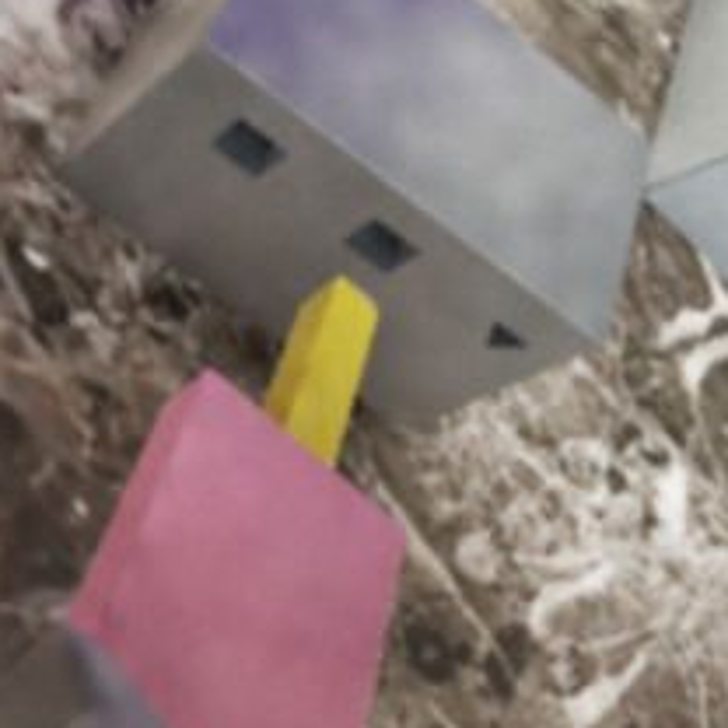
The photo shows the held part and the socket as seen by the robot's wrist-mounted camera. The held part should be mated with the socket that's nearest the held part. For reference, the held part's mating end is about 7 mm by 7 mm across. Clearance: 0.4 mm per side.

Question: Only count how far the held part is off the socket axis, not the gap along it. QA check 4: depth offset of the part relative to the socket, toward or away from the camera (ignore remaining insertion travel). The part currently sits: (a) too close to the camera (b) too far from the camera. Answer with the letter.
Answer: a
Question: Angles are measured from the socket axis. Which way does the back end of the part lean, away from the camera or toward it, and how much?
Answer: Toward the camera, 19 degrees.
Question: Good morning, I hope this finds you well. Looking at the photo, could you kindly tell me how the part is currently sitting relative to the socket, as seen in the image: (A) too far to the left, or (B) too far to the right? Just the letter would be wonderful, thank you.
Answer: A
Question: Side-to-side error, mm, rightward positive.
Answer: -2.1 mm
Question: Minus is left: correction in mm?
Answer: 2.1 mm
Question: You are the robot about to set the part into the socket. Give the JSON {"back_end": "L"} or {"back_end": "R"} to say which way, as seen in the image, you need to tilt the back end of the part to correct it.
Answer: {"back_end": "L"}
